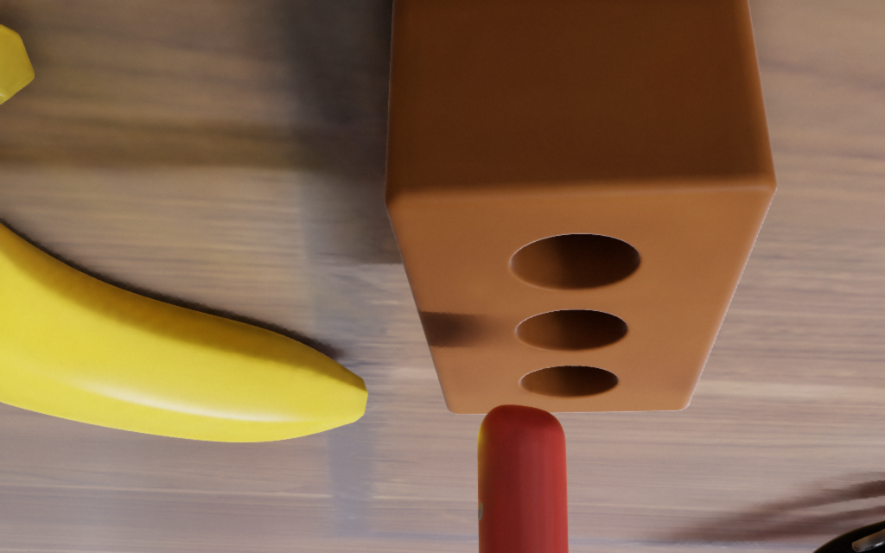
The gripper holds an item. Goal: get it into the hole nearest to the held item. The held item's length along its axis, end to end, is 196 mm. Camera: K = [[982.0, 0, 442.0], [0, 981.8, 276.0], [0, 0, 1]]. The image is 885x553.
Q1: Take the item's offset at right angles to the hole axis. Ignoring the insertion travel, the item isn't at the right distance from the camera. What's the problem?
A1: It's too close to the camera.
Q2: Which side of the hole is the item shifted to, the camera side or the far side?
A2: The camera side, 2.2 mm.
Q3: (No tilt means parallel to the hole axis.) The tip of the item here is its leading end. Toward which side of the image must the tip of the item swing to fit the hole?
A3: Left
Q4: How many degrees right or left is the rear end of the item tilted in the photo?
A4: 5° left.
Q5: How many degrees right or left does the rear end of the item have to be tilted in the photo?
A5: 5° right.
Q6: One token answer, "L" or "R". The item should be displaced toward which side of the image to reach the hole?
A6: R
